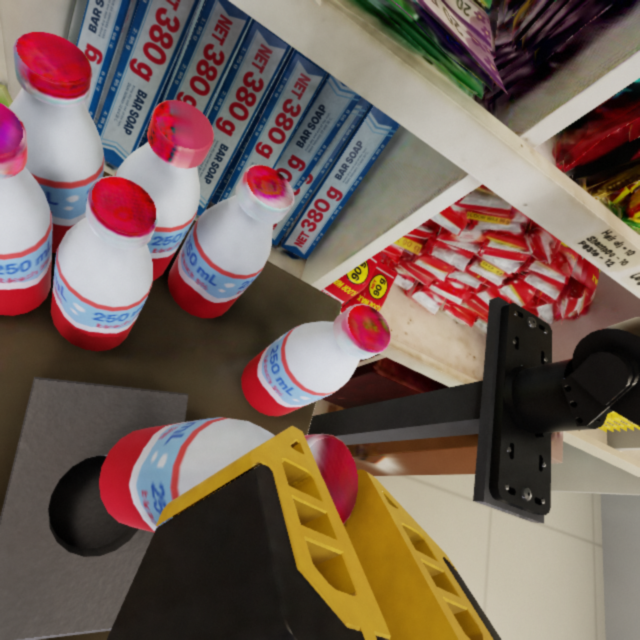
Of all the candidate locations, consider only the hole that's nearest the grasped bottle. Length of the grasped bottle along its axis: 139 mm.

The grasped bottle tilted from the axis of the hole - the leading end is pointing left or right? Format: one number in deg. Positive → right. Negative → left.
-13

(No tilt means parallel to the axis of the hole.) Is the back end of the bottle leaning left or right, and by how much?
Right, 13°

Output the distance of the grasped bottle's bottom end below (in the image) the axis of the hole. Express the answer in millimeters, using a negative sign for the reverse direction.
-13

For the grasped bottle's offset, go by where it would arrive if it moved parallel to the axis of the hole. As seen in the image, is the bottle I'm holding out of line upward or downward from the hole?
upward
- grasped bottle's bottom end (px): (143, 475)
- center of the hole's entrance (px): (101, 503)
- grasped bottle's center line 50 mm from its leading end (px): (188, 477)
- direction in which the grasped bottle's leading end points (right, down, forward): [-0.67, 0.23, 0.70]
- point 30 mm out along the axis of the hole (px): (106, 508)
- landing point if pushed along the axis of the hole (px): (139, 475)
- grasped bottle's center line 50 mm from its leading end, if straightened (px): (162, 477)
